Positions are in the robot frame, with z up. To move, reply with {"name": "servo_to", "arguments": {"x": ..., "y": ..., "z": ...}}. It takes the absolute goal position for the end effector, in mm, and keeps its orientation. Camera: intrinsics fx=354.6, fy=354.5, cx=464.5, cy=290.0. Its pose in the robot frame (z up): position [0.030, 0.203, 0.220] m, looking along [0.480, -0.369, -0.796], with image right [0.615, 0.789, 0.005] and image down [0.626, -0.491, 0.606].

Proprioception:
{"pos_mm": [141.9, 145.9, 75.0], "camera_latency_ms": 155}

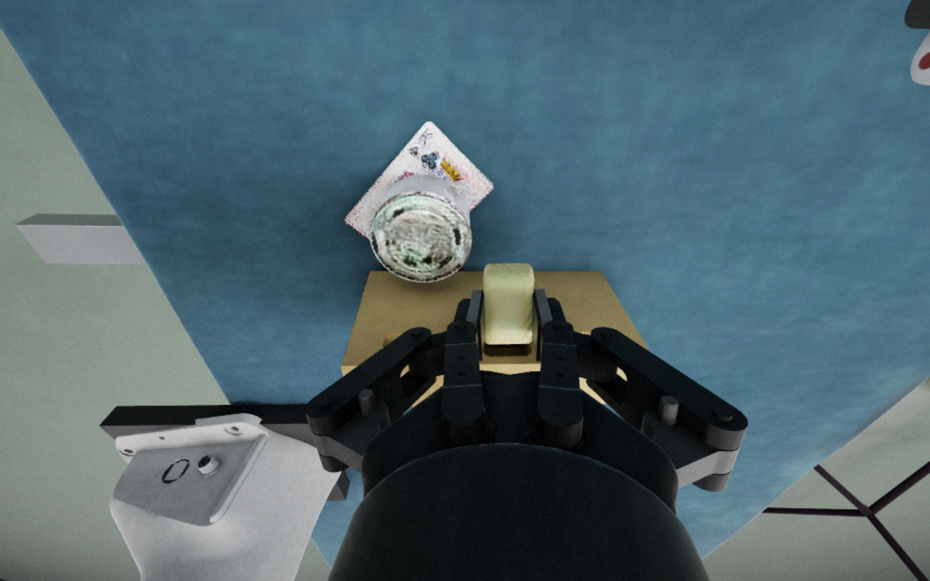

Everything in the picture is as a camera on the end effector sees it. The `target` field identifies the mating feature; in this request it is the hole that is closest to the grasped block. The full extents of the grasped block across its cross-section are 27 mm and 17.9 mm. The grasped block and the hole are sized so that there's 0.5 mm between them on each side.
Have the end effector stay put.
{"name": "servo_to", "arguments": {"x": 141.9, "y": 145.9, "z": 75.0}}

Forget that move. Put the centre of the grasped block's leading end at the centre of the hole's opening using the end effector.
{"name": "servo_to", "arguments": {"x": 144.6, "y": 143.2, "z": 75.0}}
